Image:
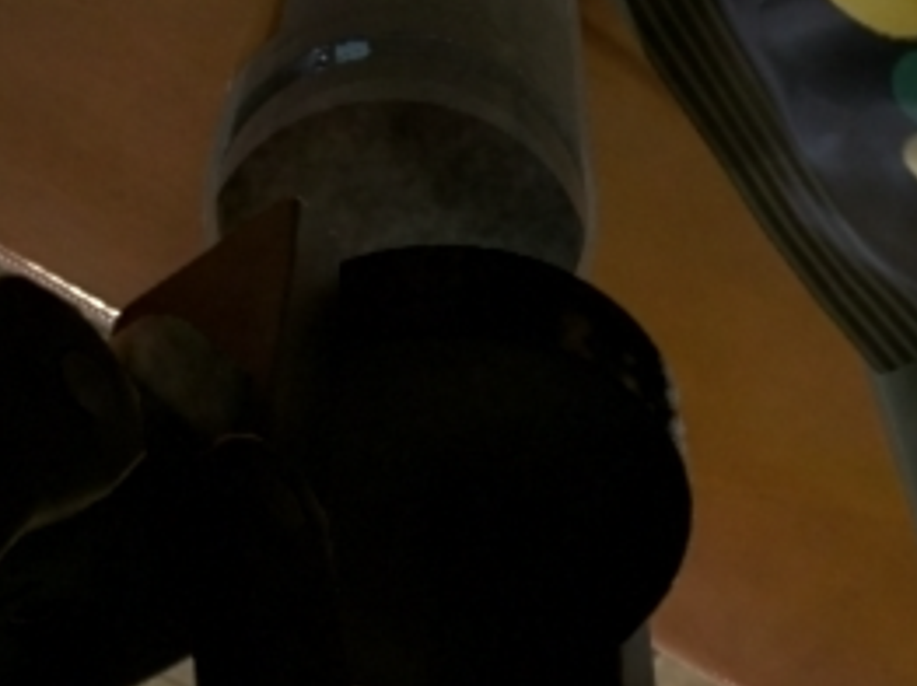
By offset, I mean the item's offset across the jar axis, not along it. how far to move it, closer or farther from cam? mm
closer, 6 mm
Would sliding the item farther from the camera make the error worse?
Yes
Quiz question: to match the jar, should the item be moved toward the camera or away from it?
Toward it
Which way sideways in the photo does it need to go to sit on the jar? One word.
left
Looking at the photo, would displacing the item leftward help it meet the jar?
Yes
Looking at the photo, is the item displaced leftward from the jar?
No
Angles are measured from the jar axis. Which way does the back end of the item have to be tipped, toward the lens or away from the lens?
Toward the lens
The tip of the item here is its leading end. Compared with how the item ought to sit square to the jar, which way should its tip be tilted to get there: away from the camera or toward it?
Away from the camera
